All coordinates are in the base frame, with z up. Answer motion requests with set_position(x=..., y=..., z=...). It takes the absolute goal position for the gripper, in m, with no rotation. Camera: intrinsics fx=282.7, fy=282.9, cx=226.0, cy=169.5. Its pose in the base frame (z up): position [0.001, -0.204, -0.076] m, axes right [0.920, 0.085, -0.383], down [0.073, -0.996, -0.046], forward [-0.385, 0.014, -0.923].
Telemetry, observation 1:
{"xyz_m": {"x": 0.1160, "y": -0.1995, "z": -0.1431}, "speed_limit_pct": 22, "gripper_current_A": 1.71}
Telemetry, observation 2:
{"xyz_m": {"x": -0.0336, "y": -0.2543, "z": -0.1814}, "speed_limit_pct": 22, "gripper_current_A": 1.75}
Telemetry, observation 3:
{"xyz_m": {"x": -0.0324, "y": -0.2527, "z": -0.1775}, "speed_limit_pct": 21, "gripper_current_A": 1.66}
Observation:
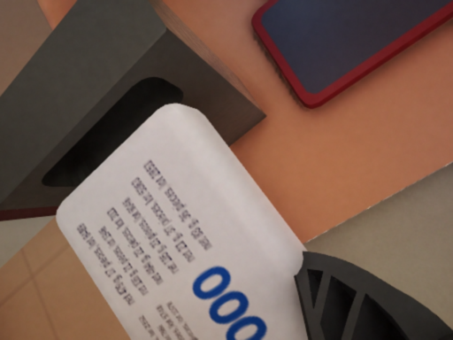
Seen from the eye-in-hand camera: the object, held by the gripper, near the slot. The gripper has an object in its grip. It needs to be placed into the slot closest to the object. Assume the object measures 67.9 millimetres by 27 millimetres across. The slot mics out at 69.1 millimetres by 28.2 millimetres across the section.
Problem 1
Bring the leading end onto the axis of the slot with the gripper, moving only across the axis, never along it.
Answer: set_position(x=-0.0356, y=-0.2554, z=-0.1842)
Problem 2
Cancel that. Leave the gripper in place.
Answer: set_position(x=-0.0324, y=-0.2527, z=-0.1775)
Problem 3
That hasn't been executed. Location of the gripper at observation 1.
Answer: {"x": 0.1160, "y": -0.1995, "z": -0.1431}
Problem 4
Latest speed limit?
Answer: 21%
